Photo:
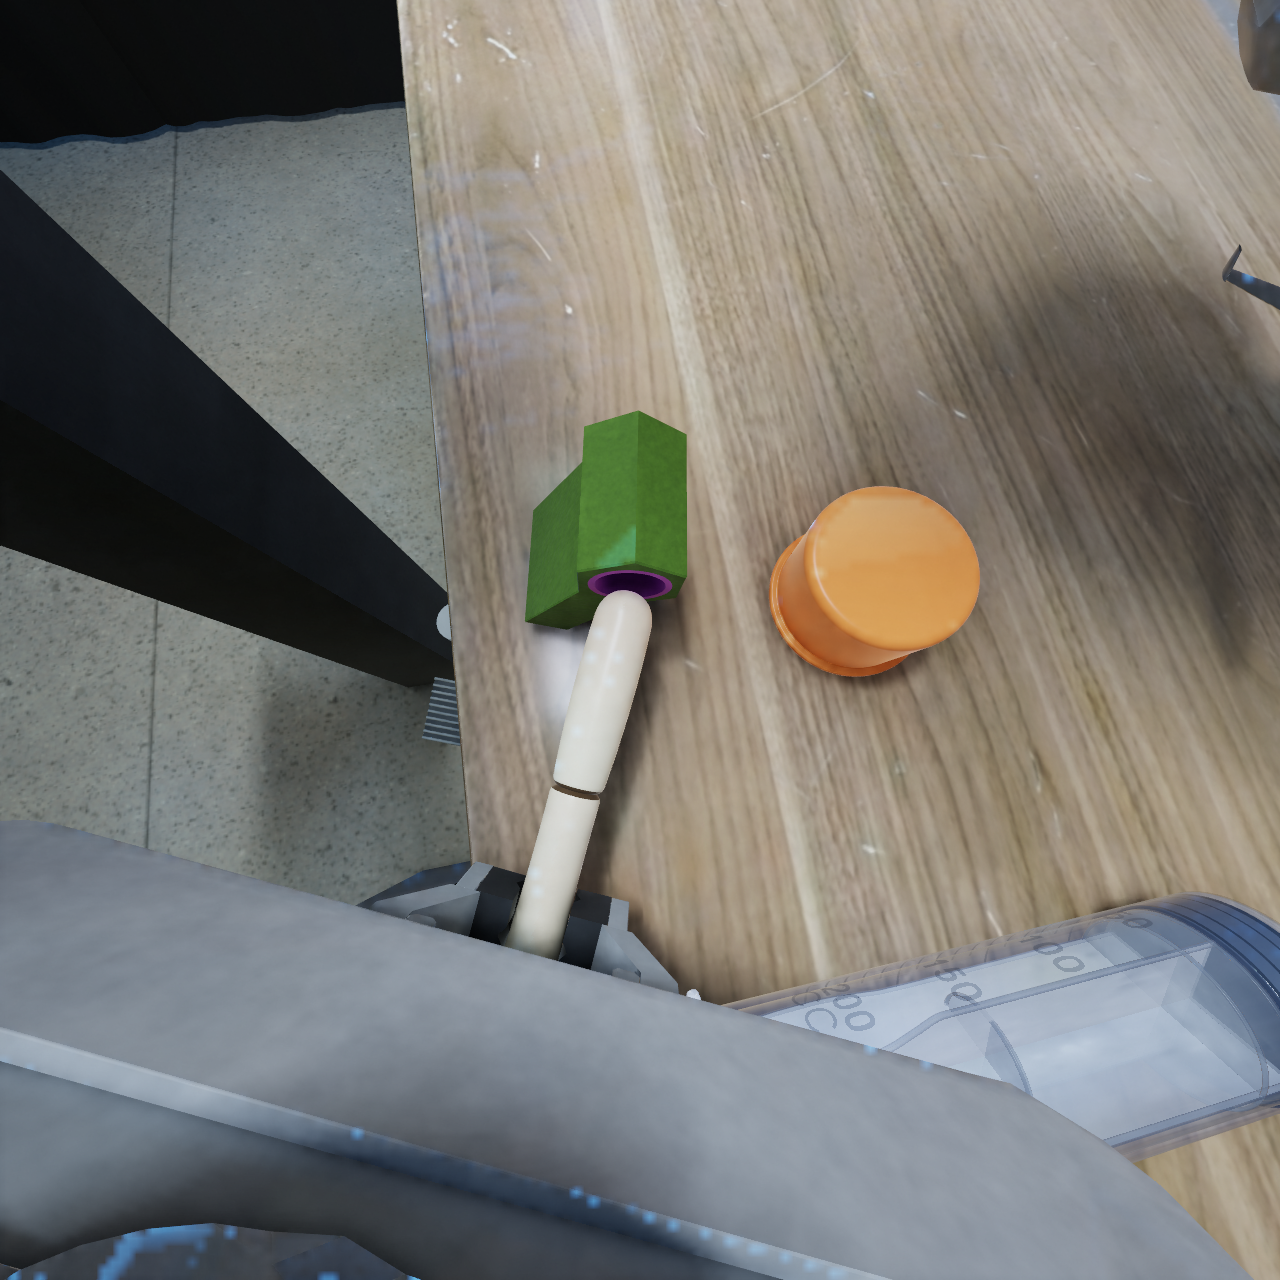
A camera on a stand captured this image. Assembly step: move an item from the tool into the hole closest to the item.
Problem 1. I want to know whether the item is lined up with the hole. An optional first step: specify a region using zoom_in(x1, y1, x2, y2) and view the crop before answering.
zoom_in(440, 570, 750, 880)
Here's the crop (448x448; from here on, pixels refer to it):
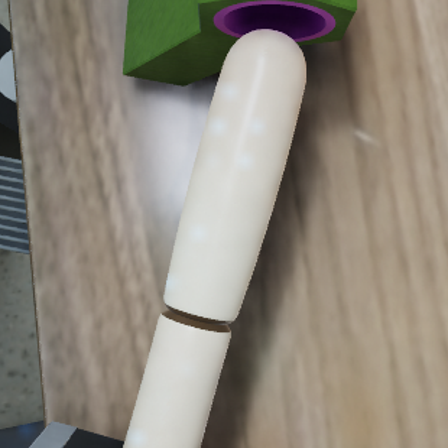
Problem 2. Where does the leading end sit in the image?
[276, 32]
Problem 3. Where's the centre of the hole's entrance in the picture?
[274, 23]
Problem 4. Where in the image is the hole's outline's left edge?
[222, 21]
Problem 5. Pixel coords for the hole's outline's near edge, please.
[274, 4]
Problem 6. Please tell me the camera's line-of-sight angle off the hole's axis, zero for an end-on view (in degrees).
70
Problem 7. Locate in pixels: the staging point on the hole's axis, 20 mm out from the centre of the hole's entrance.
[272, 122]
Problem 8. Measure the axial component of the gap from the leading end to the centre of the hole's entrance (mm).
2
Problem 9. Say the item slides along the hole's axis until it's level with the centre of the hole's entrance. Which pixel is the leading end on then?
[276, 23]
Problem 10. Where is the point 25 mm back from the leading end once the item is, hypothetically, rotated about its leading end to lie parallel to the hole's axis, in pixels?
[273, 158]
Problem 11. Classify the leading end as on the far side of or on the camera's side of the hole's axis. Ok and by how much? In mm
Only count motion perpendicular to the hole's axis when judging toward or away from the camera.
0 mm
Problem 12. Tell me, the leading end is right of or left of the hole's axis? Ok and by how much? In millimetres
0 mm
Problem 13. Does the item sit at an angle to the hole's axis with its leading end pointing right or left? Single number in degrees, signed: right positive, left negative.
+14
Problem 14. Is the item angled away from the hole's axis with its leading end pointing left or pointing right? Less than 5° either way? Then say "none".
Right
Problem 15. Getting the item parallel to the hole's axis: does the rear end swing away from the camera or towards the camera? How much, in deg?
5° towards
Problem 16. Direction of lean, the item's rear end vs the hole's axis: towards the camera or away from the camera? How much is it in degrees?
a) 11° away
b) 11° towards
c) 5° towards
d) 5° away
d
